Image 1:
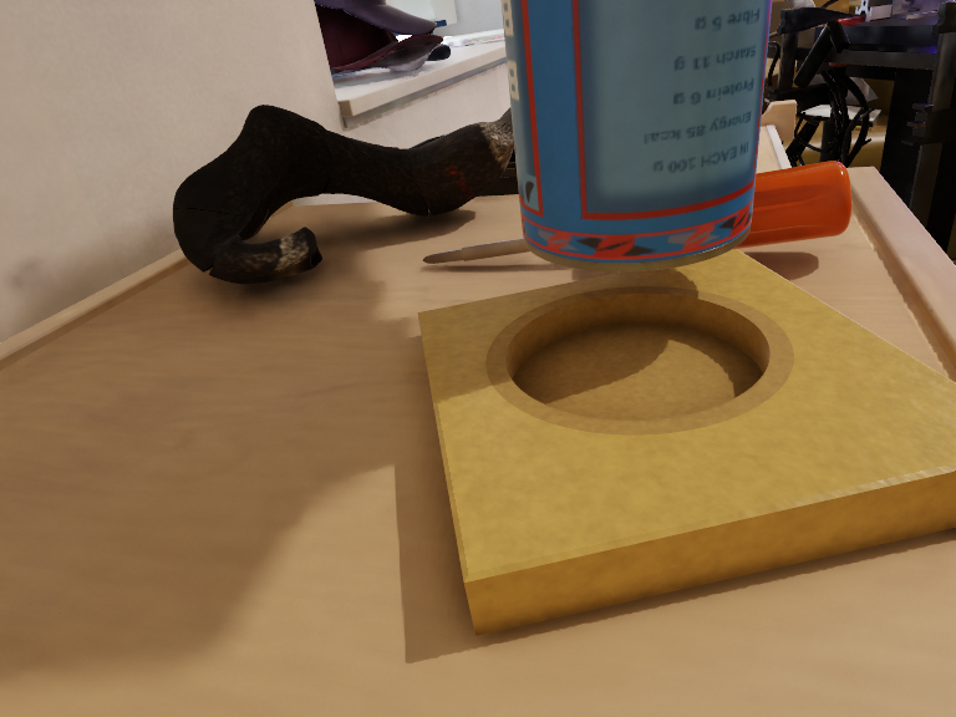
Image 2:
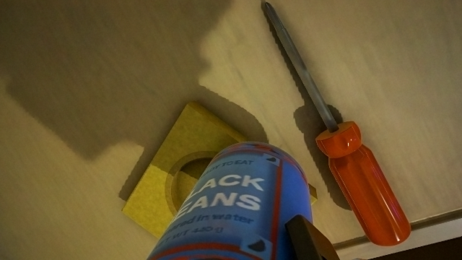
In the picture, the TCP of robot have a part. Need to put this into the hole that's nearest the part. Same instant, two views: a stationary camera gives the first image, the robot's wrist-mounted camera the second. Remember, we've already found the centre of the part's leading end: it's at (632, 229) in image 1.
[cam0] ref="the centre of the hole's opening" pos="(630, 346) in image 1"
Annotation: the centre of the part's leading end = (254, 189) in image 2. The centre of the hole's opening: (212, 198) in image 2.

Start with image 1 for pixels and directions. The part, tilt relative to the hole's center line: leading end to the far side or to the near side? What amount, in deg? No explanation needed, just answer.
far side, 1°
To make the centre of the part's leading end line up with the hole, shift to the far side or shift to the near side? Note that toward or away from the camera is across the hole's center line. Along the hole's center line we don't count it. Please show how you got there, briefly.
Image 1: leading end at (632, 229), hole at (630, 346)
Image 2: leading end at (254, 189), hole at (212, 198)
Let g be the gap along the axis, d the offset away from image 1's camera, and s the offset to the right in image 1
s ≈ 1.5 mm
In image 1 it looks 39.6 mm out along the axis: 0.87 g + 0.49 d = 39.6
In image 2 it looks -19.1 mm out along the axis: 0.59 g - 0.7 d + 0.4 s = -19.1
Solving: g = 20.1 mm, d = 45.1 mm
Answer: near side
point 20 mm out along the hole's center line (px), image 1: (628, 283)
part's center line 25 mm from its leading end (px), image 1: (632, 153)
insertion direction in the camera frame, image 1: [0.14, 0.86, 0.48]
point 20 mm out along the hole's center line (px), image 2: (205, 213)
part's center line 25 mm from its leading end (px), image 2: (249, 211)
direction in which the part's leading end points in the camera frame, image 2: [0.21, -0.32, 0.92]
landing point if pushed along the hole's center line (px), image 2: (258, 176)
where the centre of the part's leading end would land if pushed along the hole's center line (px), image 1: (633, 284)
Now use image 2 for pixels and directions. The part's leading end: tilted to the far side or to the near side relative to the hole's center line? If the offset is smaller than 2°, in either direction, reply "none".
none
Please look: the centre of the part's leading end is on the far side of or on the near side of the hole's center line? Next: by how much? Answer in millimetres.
near side, 35.9 mm
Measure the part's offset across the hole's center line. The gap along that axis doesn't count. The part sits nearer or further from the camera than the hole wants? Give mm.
Nearer, 35.9 mm.
